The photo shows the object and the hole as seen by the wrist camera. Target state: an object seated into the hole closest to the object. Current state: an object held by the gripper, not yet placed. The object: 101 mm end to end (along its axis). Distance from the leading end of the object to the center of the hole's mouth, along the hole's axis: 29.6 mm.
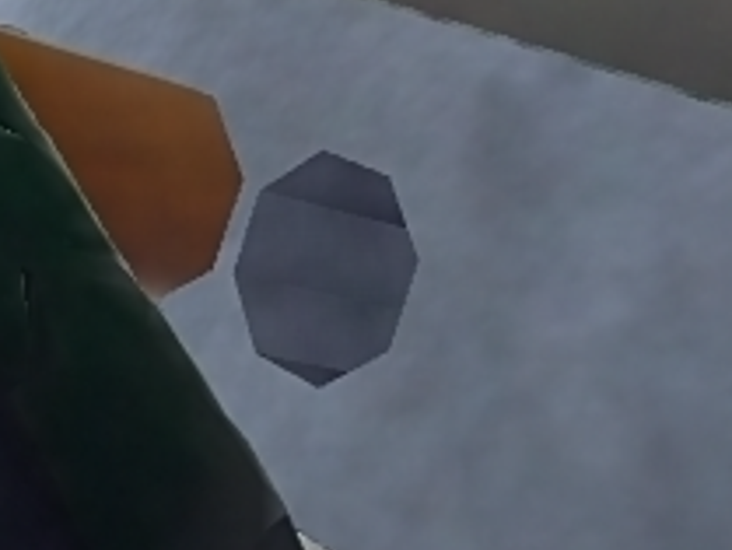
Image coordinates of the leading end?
(147, 187)
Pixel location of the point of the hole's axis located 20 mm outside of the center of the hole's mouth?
(143, 224)
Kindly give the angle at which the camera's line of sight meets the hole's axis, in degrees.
41
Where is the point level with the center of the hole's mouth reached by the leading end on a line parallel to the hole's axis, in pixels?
(425, 257)
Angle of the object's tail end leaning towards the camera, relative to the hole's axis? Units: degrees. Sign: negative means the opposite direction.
8
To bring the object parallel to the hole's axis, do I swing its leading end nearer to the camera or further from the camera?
Nearer
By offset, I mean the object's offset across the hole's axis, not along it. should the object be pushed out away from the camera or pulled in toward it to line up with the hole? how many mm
pushed out away from the camera, 10 mm
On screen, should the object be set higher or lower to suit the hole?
lower
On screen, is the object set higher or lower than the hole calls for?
higher
